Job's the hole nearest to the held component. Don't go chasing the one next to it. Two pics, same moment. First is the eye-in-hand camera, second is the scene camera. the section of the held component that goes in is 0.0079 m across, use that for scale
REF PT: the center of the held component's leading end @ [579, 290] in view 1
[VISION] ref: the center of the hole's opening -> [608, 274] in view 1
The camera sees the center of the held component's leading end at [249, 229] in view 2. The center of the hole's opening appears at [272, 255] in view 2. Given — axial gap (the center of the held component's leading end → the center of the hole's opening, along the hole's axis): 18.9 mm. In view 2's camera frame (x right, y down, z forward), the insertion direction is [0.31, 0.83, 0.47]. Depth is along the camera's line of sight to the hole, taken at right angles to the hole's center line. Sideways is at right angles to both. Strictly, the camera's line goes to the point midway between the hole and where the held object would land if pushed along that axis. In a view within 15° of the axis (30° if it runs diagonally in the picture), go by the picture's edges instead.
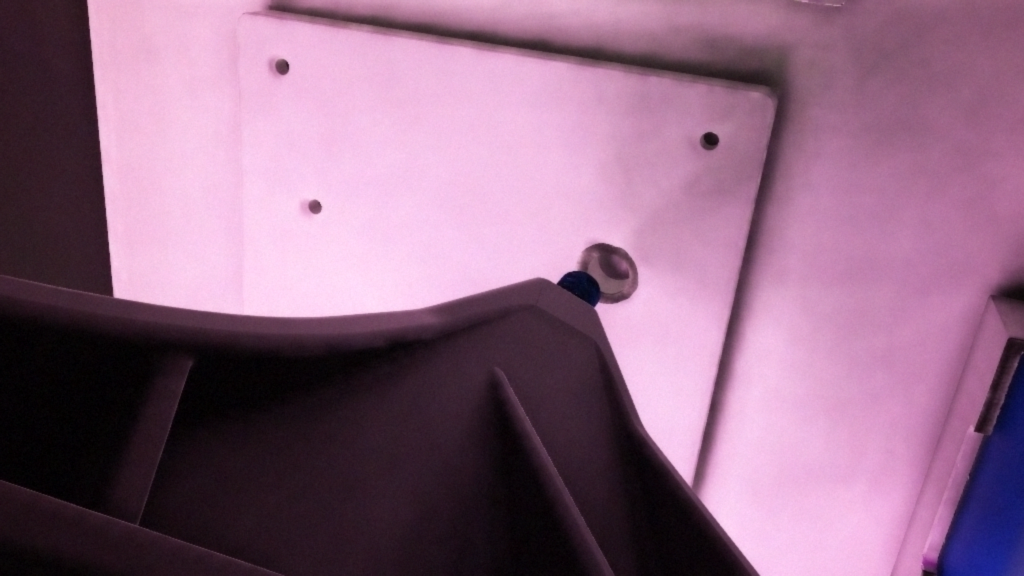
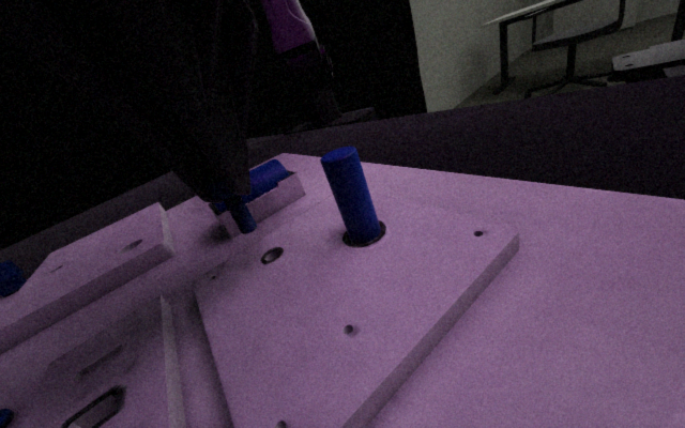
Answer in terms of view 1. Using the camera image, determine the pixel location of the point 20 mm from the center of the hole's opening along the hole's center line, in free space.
[581, 310]

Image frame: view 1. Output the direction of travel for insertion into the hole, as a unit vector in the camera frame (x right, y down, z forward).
[0.34, -0.34, 0.88]

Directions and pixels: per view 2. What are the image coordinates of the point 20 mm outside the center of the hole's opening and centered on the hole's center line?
[254, 223]

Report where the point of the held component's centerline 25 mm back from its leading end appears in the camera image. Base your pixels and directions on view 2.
[223, 183]

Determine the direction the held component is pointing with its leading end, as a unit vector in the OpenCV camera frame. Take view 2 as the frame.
[0.29, 0.84, 0.46]

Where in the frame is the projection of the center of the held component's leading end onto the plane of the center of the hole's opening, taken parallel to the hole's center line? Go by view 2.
[267, 259]

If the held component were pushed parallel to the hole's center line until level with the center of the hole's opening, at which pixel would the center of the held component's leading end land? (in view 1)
[605, 258]

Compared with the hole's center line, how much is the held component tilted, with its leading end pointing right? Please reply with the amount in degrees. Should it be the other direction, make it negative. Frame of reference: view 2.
-1.2

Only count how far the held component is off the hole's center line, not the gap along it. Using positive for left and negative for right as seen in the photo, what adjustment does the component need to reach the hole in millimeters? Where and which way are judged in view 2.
-3.1 mm

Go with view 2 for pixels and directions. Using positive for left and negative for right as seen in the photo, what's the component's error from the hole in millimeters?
+3.1 mm

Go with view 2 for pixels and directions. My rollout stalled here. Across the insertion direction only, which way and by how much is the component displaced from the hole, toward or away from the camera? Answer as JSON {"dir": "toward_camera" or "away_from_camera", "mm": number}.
{"dir": "toward_camera", "mm": 1.5}

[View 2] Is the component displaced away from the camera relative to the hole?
No
